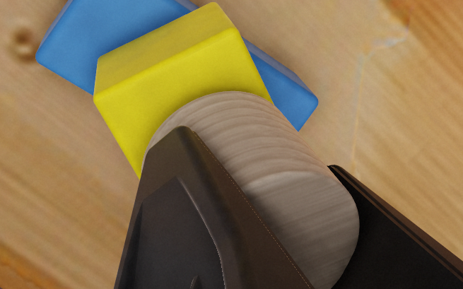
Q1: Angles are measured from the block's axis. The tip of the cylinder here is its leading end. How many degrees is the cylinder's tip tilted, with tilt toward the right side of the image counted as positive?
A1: -7.2°
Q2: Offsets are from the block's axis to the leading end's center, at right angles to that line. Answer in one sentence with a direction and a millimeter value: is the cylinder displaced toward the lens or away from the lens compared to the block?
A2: It is displaced 5 mm away from the lens.
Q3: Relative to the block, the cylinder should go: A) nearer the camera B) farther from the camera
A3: A
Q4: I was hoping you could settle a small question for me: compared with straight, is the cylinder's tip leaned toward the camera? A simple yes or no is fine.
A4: Yes
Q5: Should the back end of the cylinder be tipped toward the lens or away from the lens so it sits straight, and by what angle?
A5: Toward the lens, 12.1°
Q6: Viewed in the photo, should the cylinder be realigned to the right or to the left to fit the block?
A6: Left
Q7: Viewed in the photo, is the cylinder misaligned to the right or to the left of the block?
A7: Right
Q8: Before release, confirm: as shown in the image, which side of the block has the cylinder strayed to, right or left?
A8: Right
